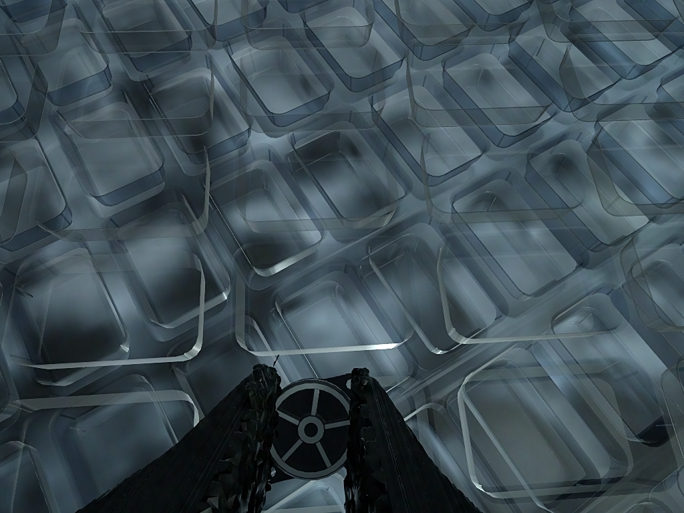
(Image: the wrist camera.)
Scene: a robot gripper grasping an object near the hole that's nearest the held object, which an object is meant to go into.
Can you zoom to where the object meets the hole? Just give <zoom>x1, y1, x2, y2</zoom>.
<zoom>110, 113, 510, 513</zoom>
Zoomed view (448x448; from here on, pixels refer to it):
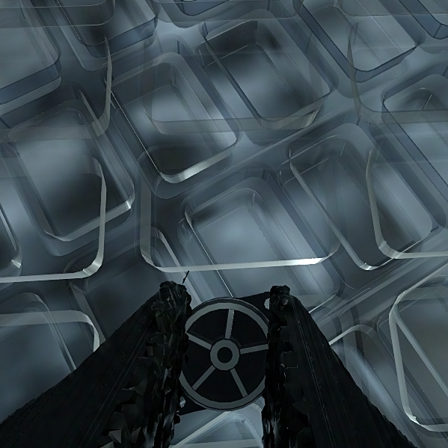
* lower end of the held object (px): [226, 350]
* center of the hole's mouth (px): [249, 368]
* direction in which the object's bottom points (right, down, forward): [-0.03, 0.21, 0.98]
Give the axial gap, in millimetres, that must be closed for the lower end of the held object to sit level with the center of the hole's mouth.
Hard to tell from nearly end-on: about 0 to 5 mm. A side view would settle it.
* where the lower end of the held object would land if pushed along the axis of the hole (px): [226, 351]
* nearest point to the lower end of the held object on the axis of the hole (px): [249, 367]
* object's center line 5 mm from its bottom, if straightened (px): [225, 347]
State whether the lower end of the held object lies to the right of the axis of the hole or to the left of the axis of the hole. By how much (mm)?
left, 4.3 mm
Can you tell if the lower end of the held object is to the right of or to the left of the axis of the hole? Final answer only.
left
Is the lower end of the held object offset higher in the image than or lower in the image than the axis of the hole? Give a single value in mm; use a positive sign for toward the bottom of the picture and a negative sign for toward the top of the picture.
-3.0
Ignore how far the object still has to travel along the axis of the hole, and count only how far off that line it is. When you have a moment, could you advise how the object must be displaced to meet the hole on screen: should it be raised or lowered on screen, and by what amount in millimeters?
Lowered, 3.0 mm
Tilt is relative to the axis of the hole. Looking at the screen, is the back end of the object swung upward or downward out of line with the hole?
downward
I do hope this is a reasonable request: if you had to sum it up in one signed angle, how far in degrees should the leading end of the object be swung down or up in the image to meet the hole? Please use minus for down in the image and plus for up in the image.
-12°
